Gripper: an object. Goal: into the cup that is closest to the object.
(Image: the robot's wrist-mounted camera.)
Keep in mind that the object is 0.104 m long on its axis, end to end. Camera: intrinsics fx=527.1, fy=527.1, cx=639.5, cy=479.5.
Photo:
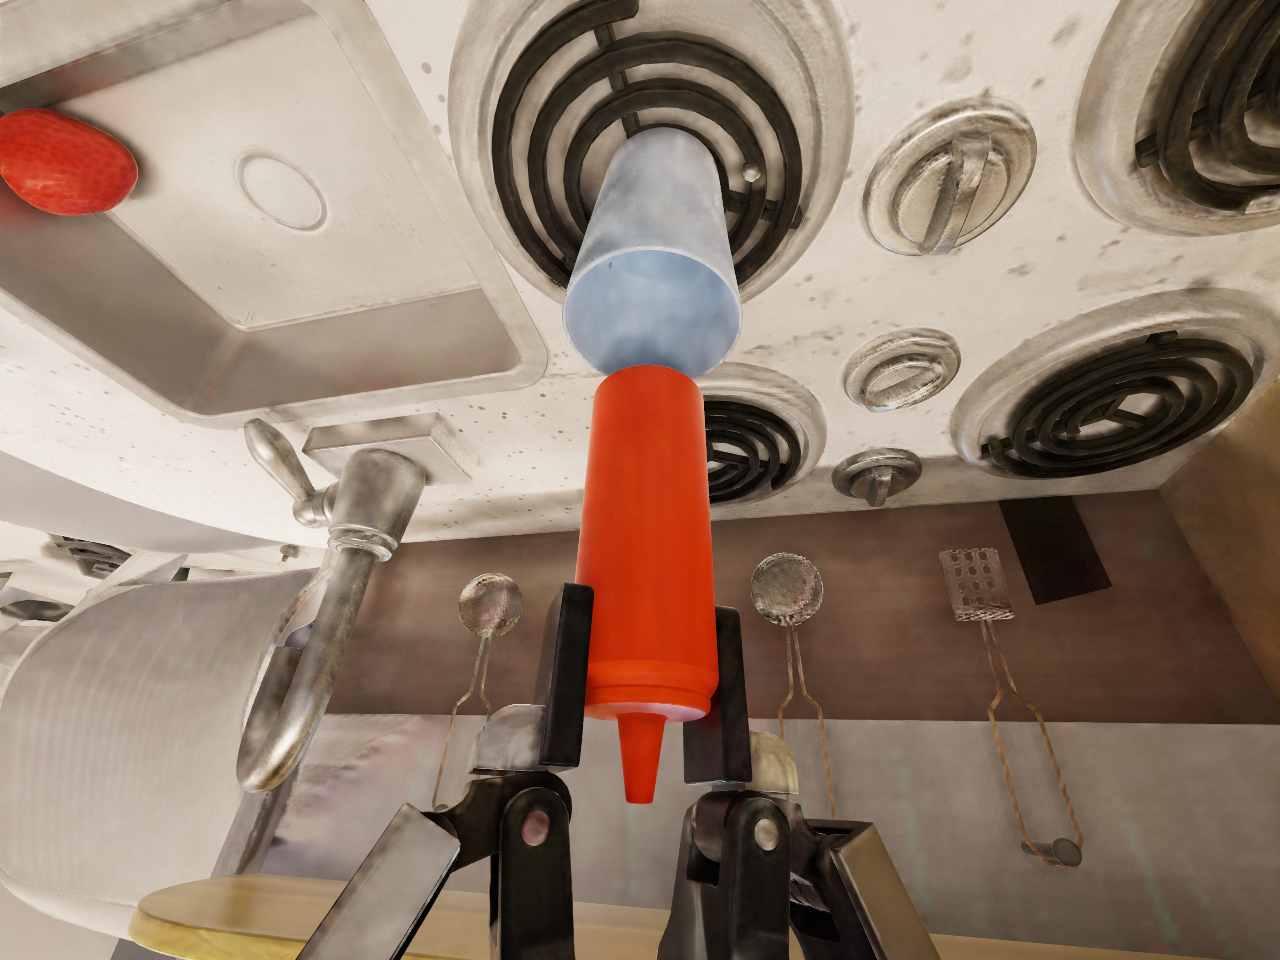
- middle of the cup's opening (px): (651, 326)
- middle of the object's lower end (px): (648, 401)
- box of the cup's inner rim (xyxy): [566, 250, 738, 384]
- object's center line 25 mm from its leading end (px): (646, 469)
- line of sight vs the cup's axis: 42°
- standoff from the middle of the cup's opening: 5.0 mm
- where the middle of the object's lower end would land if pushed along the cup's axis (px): (649, 388)
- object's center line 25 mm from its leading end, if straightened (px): (645, 470)
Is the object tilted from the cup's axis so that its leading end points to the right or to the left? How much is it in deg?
1° left
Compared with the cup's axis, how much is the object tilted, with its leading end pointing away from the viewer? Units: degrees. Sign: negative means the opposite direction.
1
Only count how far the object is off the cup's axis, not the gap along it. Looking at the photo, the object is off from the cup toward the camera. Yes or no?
No
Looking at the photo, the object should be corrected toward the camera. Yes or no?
Yes
